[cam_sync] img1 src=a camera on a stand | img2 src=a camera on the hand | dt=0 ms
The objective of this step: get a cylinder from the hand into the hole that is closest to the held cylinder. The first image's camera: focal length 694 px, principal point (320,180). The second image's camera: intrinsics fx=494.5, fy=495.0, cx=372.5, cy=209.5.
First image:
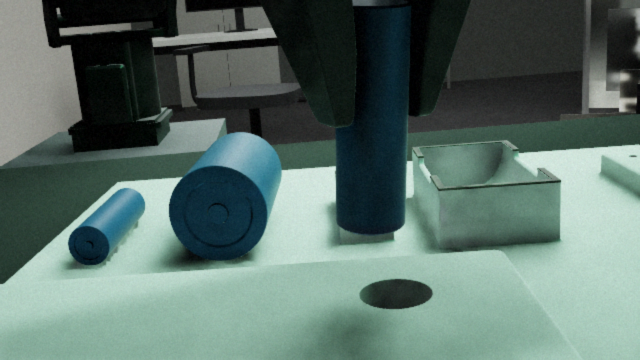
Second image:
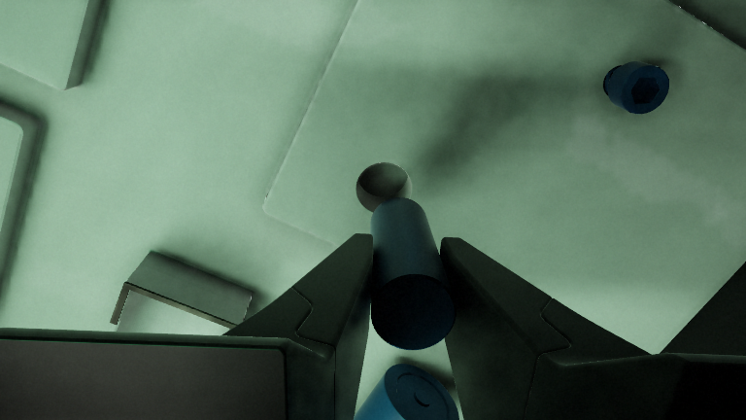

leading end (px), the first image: (370,222)
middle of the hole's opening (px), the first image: (395,293)
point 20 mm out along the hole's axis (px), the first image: (391,210)
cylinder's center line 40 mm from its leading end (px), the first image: (372,46)
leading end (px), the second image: (398,224)
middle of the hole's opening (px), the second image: (383,189)
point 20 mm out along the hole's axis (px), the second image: (386,216)
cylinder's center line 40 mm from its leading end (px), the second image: (410,291)
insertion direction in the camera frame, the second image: [-0.01, -0.41, 0.91]
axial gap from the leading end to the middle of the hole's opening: 17.1 mm
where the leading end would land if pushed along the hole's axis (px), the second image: (395,199)
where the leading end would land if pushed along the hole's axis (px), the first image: (374,291)
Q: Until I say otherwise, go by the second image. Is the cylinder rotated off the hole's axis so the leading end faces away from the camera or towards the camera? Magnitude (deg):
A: away, 6°
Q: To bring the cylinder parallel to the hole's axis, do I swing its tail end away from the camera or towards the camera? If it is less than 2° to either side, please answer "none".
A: away
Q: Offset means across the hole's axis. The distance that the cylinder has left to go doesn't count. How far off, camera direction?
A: 3.9 mm too far from the camera.
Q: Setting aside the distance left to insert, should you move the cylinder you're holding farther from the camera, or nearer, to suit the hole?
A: Nearer
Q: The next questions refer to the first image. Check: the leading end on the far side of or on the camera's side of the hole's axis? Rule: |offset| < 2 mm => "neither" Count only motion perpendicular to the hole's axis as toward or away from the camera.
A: neither
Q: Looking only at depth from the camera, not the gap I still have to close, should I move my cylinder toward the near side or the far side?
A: Toward the near side.
